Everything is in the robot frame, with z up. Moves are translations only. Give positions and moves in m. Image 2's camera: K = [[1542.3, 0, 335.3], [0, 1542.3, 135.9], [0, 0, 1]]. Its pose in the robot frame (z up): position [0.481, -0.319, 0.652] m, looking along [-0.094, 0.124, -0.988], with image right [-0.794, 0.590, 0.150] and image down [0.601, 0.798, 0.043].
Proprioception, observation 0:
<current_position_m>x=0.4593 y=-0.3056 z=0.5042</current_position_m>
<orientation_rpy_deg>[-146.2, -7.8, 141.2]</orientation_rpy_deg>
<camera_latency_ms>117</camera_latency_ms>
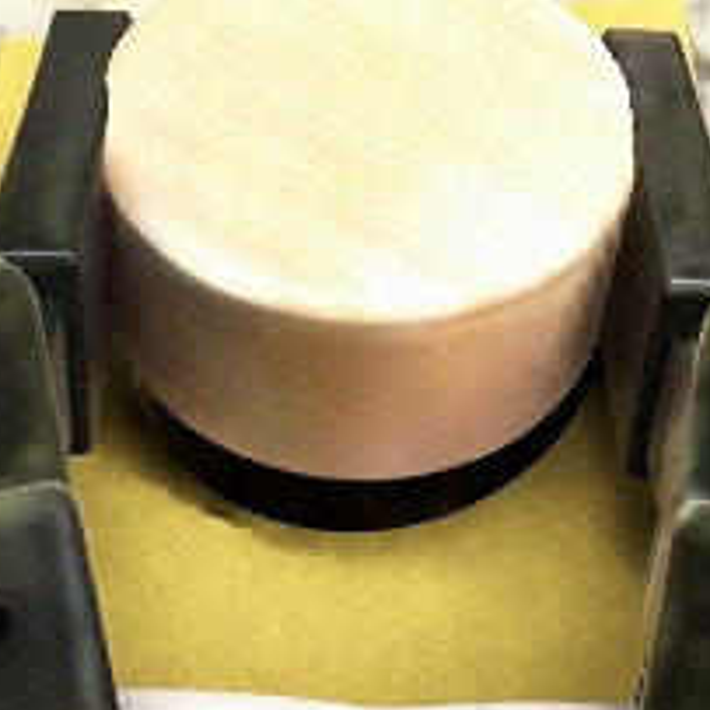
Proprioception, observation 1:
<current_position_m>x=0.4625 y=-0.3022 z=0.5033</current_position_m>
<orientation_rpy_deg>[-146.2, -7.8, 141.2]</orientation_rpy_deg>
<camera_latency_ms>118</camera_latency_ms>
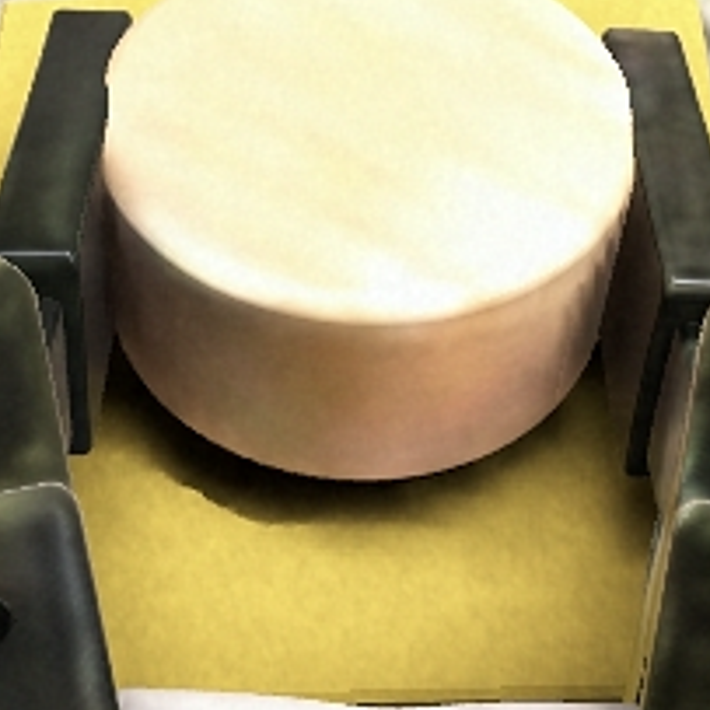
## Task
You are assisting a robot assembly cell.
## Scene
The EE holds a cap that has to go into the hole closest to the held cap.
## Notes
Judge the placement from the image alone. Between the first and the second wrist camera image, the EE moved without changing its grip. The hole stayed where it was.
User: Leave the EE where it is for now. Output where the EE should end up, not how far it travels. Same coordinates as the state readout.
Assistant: x=0.4625 y=-0.3022 z=0.5033

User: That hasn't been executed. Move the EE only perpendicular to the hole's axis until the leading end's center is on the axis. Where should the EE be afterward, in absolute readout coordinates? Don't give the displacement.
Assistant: x=0.4588 y=-0.3051 z=0.4997

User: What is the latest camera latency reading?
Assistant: 118 ms

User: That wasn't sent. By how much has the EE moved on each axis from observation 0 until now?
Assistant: x=0.0032 y=0.0034 z=-0.0009
